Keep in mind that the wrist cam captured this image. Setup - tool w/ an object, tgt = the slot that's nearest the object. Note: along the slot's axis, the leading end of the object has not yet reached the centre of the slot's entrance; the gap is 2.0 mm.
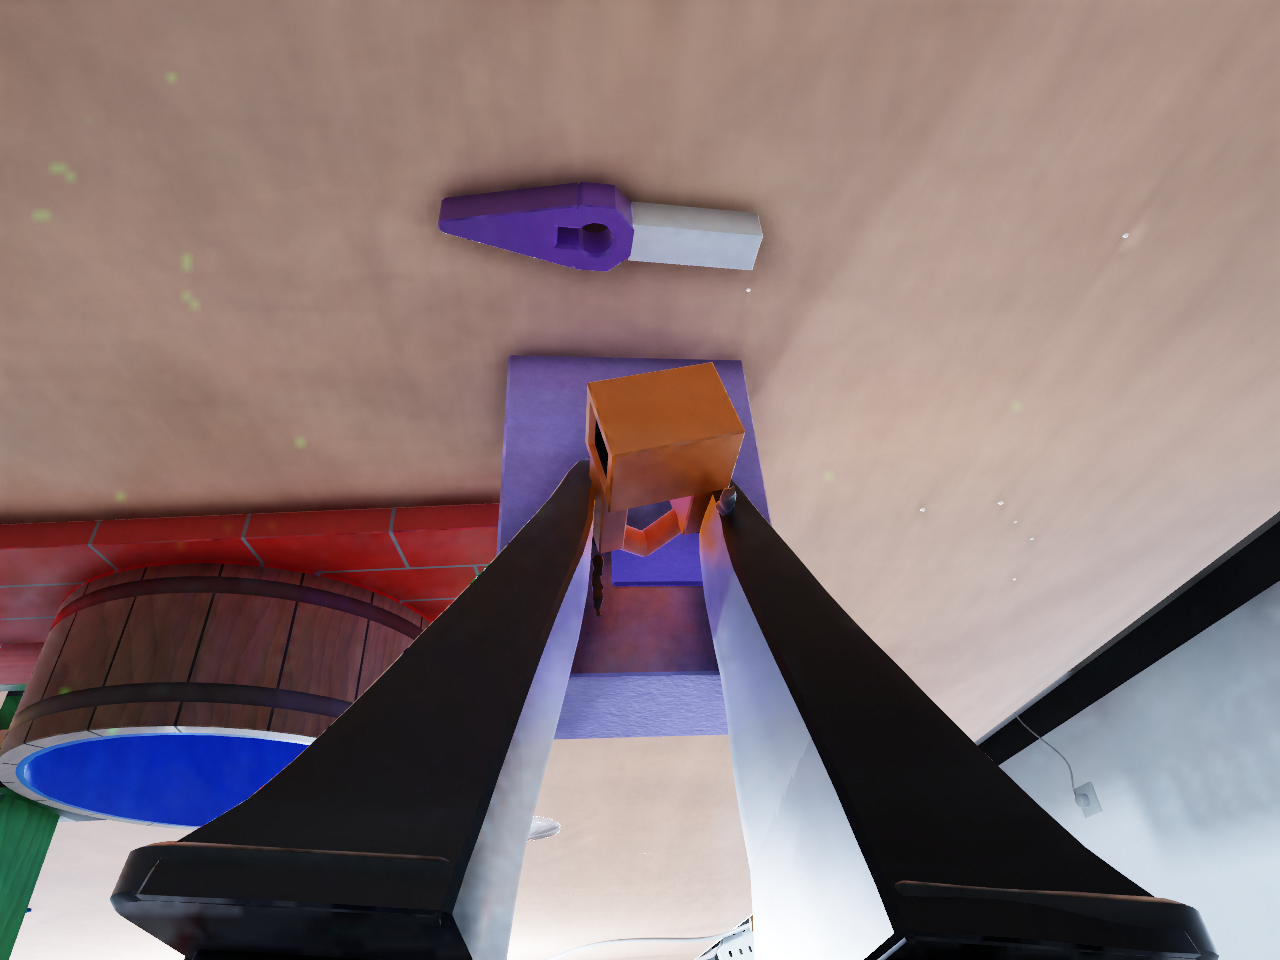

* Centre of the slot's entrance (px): [672, 559]
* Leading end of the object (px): [642, 549]
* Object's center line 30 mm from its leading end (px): [658, 448]
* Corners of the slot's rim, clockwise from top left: [610, 533], [728, 533], [736, 585], [612, 586]
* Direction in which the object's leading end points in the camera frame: [-0.08, 0.58, 0.81]
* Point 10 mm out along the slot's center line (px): [679, 530]
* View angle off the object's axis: 31.0°
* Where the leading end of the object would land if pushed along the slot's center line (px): [641, 555]
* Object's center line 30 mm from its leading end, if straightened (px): [660, 449]
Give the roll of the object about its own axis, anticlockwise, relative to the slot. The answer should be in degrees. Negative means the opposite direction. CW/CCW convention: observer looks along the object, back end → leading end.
13.6
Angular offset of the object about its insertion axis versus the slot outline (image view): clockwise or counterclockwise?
counterclockwise
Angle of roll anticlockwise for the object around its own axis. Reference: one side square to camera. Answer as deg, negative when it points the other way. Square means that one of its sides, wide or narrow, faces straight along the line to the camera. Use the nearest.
24.7
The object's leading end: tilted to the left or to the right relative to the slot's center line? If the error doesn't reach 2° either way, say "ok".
ok
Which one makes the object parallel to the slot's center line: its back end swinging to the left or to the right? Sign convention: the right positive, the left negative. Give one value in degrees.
0.4
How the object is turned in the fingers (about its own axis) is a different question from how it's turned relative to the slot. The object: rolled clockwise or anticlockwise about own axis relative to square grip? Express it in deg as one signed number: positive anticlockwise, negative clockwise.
18.7
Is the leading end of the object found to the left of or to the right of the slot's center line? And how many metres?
Left, 0.006 m
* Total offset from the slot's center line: 0.006 m
